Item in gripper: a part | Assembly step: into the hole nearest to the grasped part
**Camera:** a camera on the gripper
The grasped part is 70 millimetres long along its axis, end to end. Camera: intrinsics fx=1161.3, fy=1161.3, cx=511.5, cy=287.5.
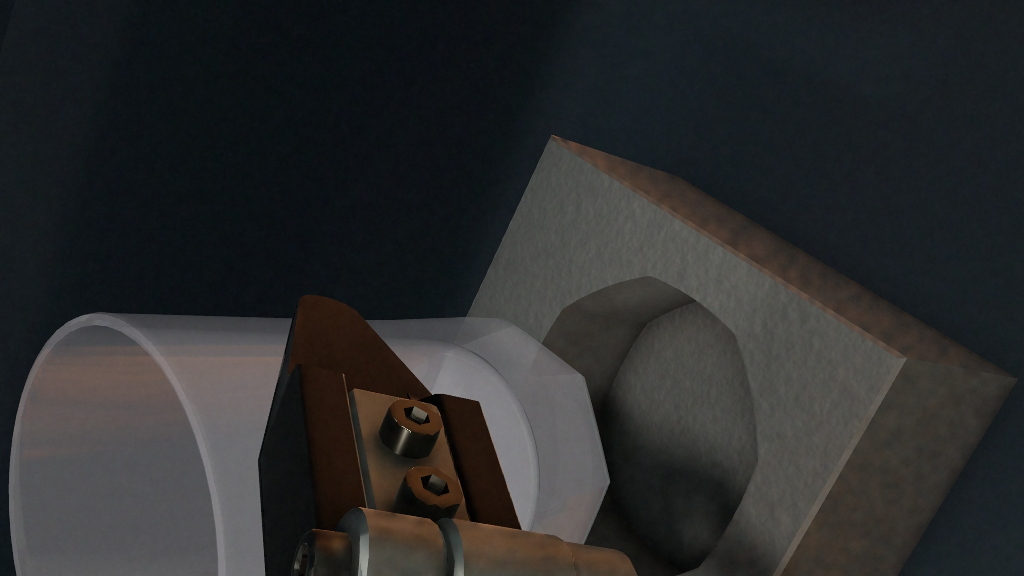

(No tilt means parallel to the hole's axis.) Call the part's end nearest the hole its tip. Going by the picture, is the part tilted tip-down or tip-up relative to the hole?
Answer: tip-up
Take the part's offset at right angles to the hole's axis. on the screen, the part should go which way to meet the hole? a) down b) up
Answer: b
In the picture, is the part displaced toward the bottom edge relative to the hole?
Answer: Yes
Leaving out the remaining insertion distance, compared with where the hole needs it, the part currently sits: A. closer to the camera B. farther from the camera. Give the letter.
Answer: B
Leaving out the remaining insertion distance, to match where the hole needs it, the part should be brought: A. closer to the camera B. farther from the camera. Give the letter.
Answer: A
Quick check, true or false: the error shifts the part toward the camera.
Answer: False
